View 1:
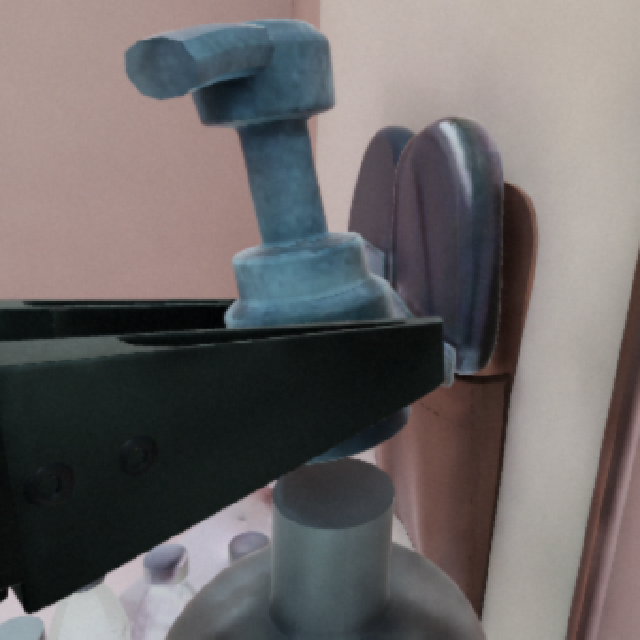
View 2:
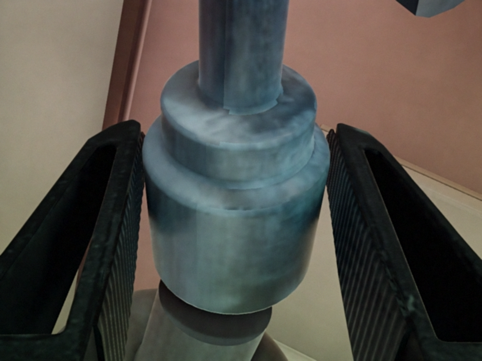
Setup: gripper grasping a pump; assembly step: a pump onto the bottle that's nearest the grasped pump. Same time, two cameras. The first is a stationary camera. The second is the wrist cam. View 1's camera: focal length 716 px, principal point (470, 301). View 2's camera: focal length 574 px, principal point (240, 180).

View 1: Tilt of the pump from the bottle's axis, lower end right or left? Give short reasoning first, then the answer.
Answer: Lower end at (335, 427)
50 mm back along its center line: (279, 162)
If it were straight, that would be at (345, 163)
The difference has a component of 67.3 px left
At about 6.08 px/mm, that's 67.3 / 6.08 = 11.1 mm
Its upper end leans asin(11.1 / 50) = 13° that way, so its lower end points right
Answer: right

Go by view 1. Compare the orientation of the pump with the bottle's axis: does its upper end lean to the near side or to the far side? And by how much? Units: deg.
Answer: far side, 8°

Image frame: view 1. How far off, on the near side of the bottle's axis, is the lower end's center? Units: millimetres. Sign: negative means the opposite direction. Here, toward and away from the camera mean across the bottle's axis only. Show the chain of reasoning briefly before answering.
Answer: View 1: lower end at (335, 427), bottle at (334, 490)
View 2: lower end at (231, 248), bottle at (216, 296)
Let g be the gap along the axis, d the offset away from view 1's camera, and s the offset to the right in view 1
s ≈ -0.3 mm
In view 1 it looks 11.5 mm out along the axis: 0.81 g + 0.58 d = 11.5
In view 2 it looks -0.6 mm across the axis (right is positive): -0.94 d + 0.34 s = -0.6
Solving: g = 13.8 mm, d = 0.5 mm
Answer: -0.5
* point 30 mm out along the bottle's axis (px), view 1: (339, 350)
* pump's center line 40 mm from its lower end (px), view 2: (240, 67)
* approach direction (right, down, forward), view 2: [-0.27, 0.76, 0.59]
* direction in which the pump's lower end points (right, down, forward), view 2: [-0.04, 0.72, 0.70]
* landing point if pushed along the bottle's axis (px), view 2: (213, 295)
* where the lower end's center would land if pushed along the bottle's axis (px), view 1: (333, 488)
